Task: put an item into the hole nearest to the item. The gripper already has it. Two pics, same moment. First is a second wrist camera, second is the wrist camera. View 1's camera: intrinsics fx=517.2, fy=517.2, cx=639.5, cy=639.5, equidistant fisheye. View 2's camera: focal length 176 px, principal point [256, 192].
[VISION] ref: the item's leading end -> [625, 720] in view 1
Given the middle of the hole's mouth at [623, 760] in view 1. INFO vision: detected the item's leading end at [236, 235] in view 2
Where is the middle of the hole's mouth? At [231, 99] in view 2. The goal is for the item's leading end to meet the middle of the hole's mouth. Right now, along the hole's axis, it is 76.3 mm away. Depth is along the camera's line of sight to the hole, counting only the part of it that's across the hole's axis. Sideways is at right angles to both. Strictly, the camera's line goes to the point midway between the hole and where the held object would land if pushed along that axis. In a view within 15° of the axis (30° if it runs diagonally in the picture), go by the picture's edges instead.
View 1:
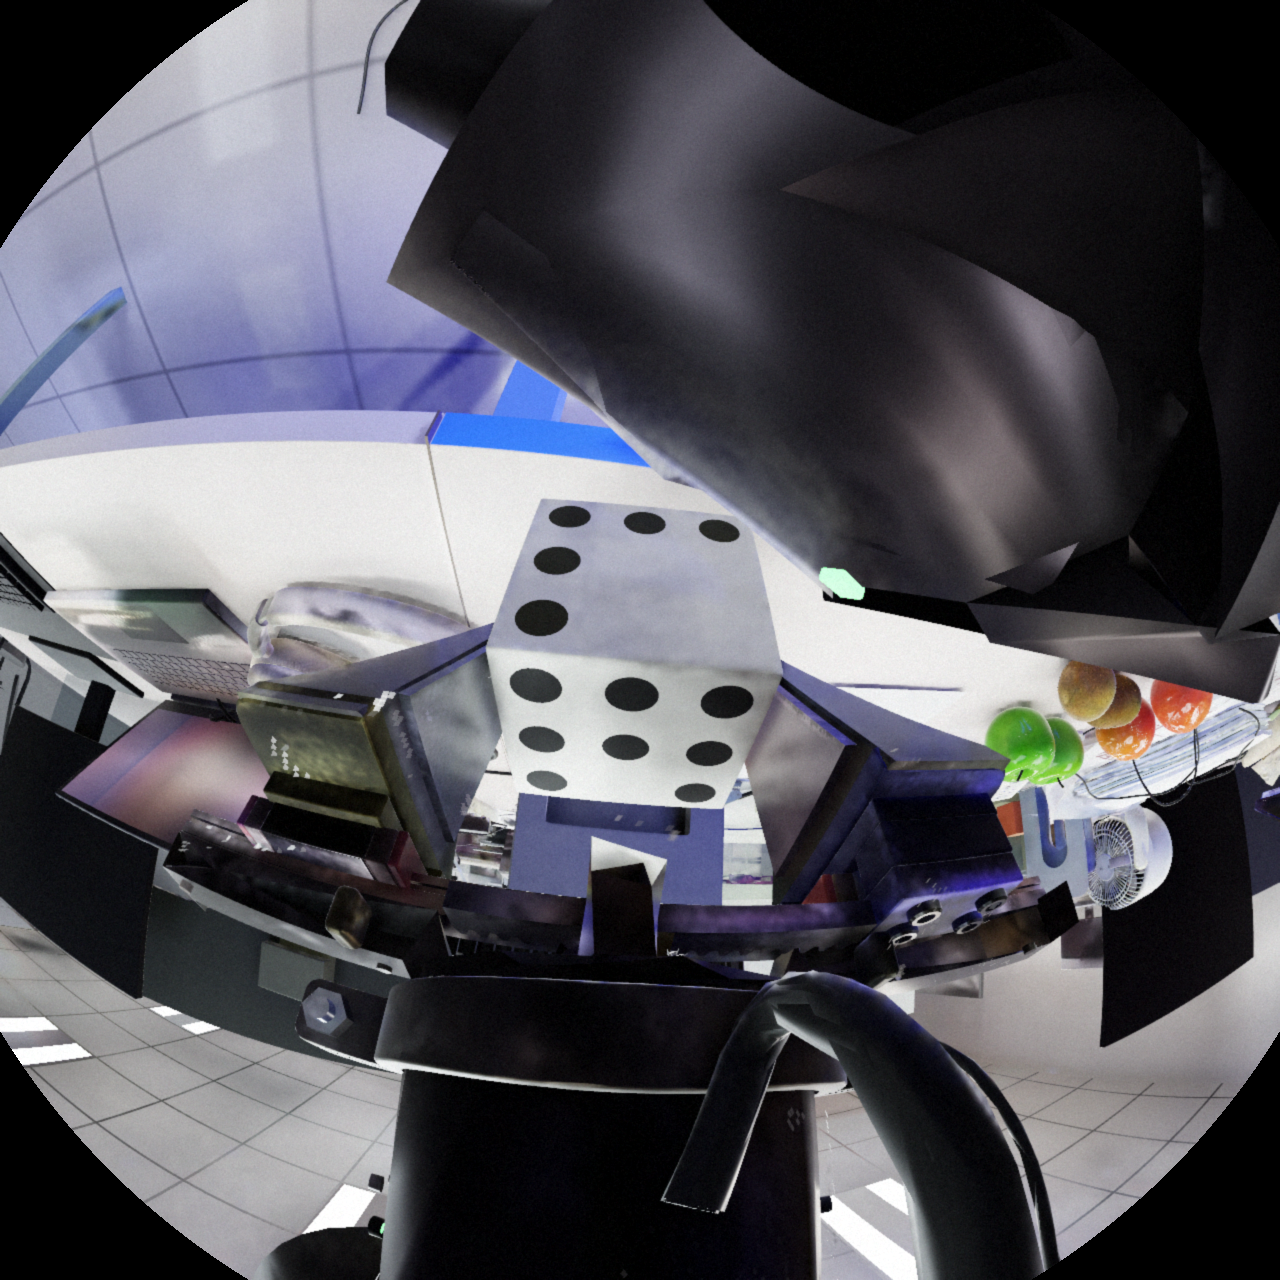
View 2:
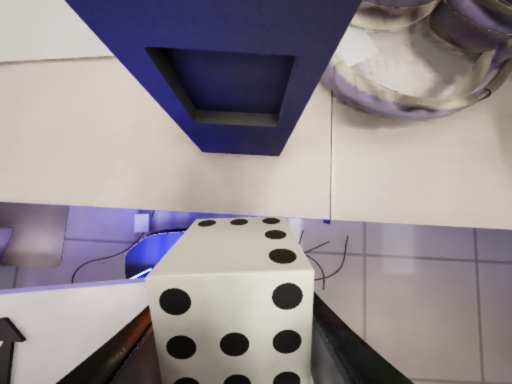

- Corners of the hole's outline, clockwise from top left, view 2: [142, 46], [301, 56], [278, 127], [194, 122]
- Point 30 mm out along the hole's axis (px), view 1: [632, 740]
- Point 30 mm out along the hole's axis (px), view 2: [228, 149]
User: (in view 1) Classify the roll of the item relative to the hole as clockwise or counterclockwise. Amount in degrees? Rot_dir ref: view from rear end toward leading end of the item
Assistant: Clockwise, 1 degree
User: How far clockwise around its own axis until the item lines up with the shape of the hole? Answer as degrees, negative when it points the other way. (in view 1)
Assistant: -1
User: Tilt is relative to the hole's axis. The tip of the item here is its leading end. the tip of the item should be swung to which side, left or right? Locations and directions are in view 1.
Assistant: left
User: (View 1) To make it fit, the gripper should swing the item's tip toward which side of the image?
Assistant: Left
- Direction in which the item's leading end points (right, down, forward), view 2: [-0.03, -0.98, -0.19]
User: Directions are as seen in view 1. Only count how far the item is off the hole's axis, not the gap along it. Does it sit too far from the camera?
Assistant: No.
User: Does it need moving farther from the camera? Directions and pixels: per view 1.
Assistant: Yes.
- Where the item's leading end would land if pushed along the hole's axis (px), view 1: [603, 777]
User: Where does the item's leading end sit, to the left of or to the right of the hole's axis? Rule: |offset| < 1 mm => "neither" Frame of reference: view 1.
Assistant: Left
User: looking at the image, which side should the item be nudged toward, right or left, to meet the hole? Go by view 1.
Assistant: right
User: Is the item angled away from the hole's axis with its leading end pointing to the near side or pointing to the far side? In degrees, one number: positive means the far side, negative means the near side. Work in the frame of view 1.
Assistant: -14
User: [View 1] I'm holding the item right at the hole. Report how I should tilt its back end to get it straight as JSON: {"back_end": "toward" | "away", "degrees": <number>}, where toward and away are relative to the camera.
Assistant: {"back_end": "toward", "degrees": 14}
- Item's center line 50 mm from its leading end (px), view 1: [638, 594]
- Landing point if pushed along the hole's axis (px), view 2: [244, 90]
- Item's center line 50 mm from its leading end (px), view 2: [241, 320]
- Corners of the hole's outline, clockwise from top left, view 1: [561, 687], [693, 703], [689, 835], [544, 822]
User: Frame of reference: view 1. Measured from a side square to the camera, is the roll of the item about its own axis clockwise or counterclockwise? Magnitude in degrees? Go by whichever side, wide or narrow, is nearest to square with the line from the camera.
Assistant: Counterclockwise, 1 degree
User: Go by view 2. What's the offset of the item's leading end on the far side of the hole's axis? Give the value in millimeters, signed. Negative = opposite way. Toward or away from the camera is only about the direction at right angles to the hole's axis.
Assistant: -9.7
